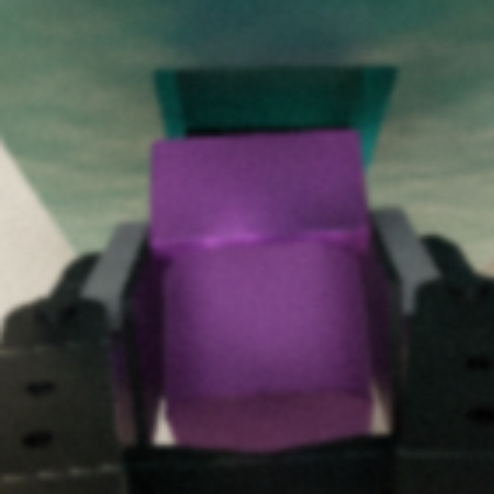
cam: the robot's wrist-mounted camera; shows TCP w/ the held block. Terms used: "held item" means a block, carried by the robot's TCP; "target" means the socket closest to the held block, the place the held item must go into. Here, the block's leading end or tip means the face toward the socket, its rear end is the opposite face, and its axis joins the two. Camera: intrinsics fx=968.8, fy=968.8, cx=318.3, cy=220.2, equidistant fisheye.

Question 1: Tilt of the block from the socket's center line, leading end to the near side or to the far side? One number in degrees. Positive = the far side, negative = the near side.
14
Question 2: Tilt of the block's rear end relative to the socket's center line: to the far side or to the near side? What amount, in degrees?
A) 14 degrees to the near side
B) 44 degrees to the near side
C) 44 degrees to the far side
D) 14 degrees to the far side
A
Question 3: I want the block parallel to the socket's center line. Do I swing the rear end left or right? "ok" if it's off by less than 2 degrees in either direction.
ok
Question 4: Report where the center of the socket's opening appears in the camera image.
(272,153)
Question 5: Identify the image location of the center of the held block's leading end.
(262,243)
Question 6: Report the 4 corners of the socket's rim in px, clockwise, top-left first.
(151,69), (399,65), (354,211), (184,215)
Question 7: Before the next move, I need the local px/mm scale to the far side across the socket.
2.1
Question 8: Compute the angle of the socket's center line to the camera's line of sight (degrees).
69
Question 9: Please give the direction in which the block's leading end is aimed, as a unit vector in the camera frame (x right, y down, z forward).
[-0.07, -0.85, 0.52]
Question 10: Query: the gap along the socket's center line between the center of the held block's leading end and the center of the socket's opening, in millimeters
15.4
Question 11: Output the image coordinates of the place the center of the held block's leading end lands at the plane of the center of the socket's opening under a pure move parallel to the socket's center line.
(260,160)
